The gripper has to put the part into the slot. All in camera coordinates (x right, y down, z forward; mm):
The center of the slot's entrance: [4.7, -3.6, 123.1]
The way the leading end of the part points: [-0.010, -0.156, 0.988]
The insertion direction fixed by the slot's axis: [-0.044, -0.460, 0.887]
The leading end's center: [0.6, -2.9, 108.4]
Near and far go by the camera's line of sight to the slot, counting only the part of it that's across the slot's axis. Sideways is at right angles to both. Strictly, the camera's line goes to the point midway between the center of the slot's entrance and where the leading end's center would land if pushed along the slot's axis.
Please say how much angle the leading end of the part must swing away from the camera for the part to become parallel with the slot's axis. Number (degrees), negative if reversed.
-19
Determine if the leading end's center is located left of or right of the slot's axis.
left
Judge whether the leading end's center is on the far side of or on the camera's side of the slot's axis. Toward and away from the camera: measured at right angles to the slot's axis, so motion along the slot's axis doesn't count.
camera's side
